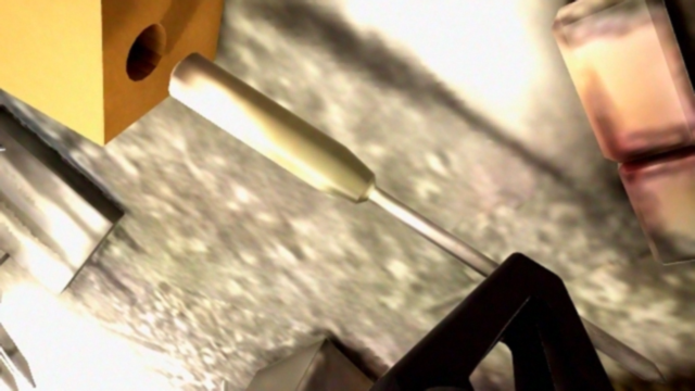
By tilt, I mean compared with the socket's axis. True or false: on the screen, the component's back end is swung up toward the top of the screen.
False
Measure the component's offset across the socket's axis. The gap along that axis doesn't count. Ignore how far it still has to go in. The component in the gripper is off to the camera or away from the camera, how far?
Away from the camera, 4.1 mm.
